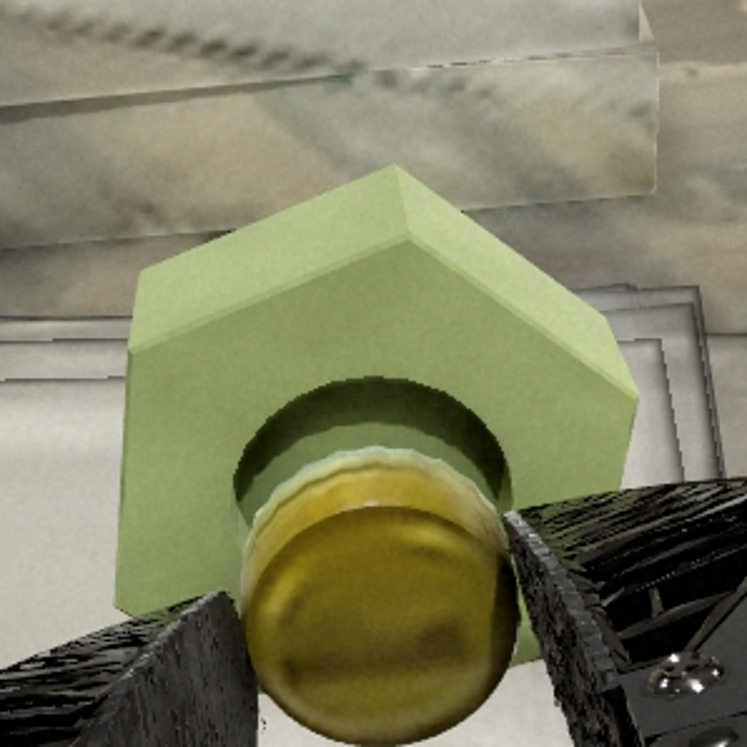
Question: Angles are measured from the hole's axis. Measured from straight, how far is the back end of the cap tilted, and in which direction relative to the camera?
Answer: 6°, toward the camera
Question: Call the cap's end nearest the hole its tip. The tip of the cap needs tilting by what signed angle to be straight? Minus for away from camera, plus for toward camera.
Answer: +6°
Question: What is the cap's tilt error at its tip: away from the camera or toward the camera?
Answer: The tip is off by 6° away from the camera.
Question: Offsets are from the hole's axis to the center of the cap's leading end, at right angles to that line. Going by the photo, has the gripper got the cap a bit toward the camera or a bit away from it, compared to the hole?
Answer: A bit toward the camera, 2 mm.
